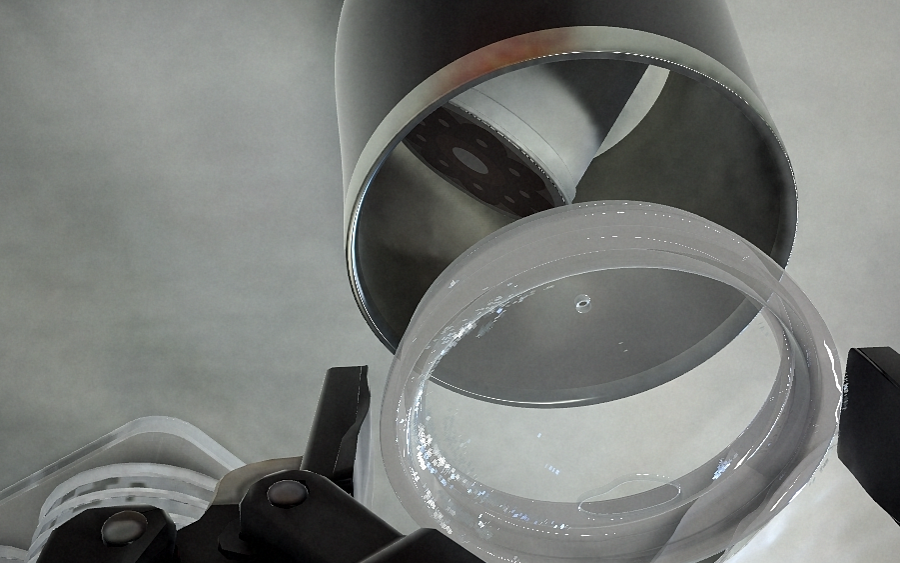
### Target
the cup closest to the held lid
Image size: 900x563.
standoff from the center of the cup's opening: 5.8 mm
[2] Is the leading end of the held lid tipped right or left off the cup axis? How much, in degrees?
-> left, 2°
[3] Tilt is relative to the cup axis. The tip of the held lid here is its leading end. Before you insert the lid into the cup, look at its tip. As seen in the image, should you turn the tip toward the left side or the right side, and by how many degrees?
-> The right side, 2 degrees
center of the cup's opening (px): (570, 256)
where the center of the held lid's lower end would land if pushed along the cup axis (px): (590, 347)
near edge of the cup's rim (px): (529, 66)
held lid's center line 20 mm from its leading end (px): (615, 446)
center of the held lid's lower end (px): (595, 370)
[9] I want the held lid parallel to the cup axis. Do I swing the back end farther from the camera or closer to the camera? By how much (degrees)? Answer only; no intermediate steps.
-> farther, 6°
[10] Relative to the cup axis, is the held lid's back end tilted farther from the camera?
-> no
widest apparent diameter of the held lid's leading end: 391 px
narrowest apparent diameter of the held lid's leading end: 299 px
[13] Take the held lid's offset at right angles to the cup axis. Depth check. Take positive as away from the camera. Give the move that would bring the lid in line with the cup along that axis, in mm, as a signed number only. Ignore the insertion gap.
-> -22.9
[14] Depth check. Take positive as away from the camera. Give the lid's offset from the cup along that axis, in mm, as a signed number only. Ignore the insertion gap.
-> +22.9
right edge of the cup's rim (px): (790, 208)
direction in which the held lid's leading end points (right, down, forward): [-0.04, -0.55, 0.84]
